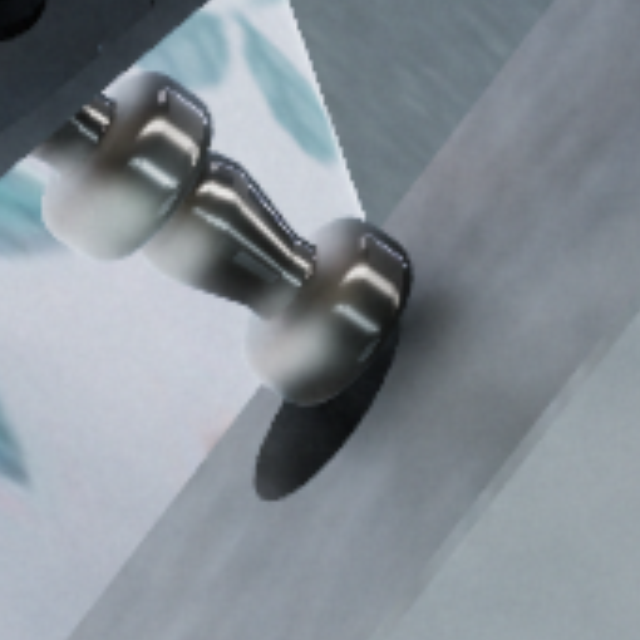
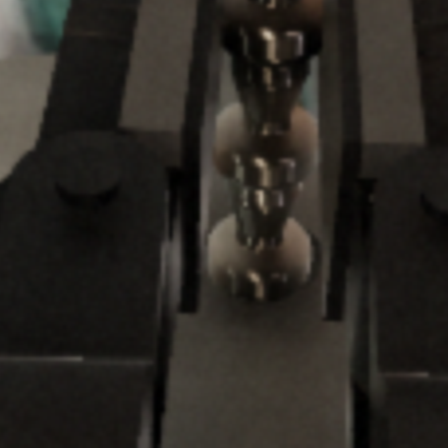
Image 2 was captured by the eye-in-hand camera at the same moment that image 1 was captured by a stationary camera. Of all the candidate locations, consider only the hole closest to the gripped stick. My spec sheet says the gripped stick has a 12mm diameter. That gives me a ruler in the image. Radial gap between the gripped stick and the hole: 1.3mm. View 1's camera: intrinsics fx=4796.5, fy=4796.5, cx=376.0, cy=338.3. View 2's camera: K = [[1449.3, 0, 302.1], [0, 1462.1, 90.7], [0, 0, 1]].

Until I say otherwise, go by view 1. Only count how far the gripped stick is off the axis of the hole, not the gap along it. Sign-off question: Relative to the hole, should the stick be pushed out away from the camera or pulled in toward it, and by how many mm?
Out away from the camera, 2.6 mm
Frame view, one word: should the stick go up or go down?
down
